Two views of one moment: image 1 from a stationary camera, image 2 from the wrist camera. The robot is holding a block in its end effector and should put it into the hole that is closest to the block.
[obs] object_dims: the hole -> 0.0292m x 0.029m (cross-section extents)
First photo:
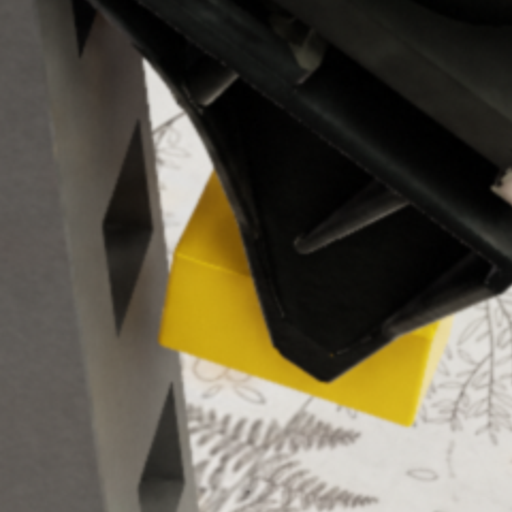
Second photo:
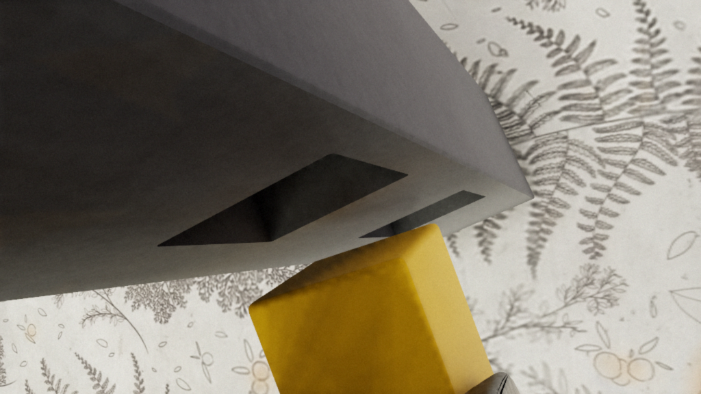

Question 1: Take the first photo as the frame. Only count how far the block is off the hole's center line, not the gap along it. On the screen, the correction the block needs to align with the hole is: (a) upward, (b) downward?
(a) upward
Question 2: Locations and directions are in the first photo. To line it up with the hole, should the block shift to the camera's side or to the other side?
the camera's side
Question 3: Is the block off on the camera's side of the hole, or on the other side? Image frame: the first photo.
the other side
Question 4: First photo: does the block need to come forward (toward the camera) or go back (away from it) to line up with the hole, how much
forward, 7 mm
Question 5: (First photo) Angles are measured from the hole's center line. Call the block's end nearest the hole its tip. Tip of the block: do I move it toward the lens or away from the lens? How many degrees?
Away from the lens, 4.8°
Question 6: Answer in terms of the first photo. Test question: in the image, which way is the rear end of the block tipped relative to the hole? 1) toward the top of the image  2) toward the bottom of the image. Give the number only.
2
